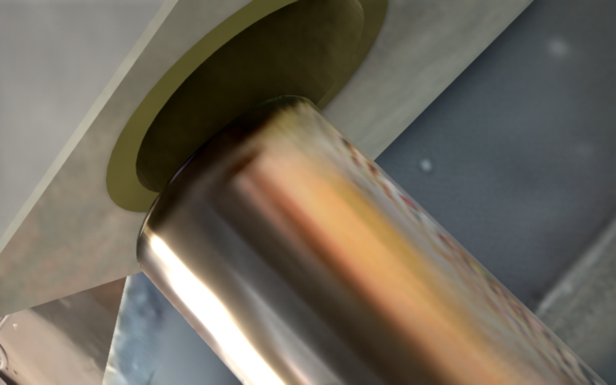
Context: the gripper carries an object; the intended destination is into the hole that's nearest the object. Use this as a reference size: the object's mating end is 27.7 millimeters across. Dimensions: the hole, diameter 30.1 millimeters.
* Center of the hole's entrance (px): (255, 101)
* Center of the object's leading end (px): (225, 182)
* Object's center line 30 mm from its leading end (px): (414, 372)
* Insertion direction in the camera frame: [-0.61, -0.76, 0.24]
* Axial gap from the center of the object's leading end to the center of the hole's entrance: 2.6 mm
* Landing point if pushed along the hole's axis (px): (211, 165)
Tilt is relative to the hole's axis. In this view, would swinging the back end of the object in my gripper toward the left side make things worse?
No
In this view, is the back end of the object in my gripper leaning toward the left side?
No
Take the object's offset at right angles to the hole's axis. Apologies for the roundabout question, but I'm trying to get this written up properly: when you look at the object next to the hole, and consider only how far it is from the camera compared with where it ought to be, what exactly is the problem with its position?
It's too far from the camera
